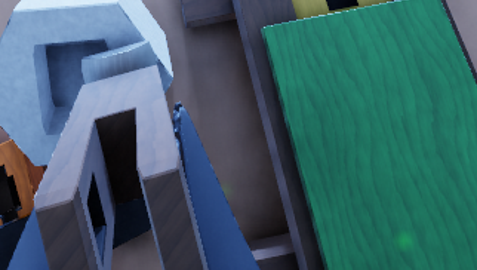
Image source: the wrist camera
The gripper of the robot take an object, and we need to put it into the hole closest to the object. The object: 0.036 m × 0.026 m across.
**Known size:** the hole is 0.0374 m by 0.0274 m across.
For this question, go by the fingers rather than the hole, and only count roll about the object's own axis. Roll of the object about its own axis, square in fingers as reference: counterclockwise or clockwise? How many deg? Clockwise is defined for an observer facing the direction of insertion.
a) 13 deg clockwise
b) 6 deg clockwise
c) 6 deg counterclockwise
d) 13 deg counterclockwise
d

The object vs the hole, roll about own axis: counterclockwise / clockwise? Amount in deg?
counterclockwise, 10 deg

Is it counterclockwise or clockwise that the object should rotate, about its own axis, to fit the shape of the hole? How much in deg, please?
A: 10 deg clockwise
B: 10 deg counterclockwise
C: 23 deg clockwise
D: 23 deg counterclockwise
A

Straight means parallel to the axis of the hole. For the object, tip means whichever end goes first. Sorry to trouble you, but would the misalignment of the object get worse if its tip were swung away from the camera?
Yes

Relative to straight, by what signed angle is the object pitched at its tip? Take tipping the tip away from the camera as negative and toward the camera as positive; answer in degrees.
-14°

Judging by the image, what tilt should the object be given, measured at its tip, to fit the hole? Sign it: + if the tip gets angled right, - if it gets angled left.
-2°

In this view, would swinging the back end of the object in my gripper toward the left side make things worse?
Yes

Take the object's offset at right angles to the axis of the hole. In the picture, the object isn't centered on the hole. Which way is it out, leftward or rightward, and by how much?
Rightward, 19.7 mm

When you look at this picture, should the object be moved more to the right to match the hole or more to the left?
left

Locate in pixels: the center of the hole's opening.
(74, 88)

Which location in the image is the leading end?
(127, 96)

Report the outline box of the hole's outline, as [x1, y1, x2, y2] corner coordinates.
[31, 38, 115, 135]

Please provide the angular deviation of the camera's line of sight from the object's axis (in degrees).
17 deg

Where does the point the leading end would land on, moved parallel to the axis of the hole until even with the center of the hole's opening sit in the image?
(128, 87)

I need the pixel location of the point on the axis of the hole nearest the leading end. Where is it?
(72, 97)
